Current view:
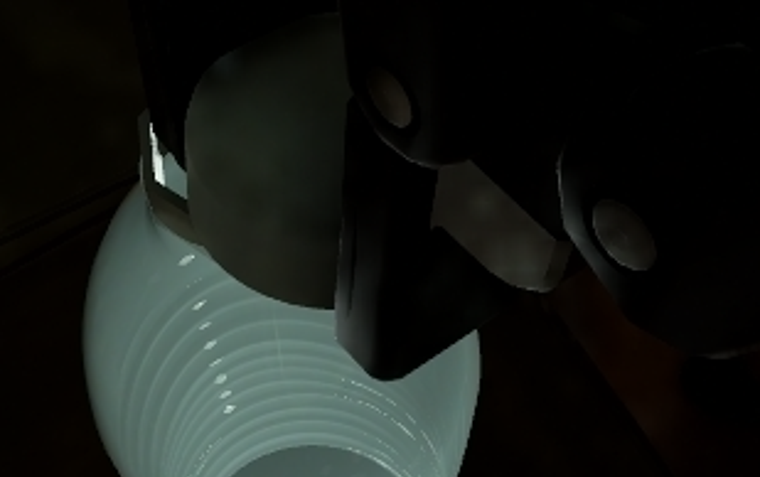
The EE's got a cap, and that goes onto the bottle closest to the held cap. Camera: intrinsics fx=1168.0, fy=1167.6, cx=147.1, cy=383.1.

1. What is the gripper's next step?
Tilt the cap's top 7° left and 6° closer to the camera, pivoting on its lower end. Shift the cap 9 mm left and 13 mm farther from the camera. Then push it straight on.
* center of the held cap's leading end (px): [329, 193]
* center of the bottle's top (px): [239, 134]
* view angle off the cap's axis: 40°
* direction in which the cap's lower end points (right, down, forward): [0.06, 0.51, 0.86]
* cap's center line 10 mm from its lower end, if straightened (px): [325, 136]
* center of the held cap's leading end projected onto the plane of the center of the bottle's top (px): [330, 219]
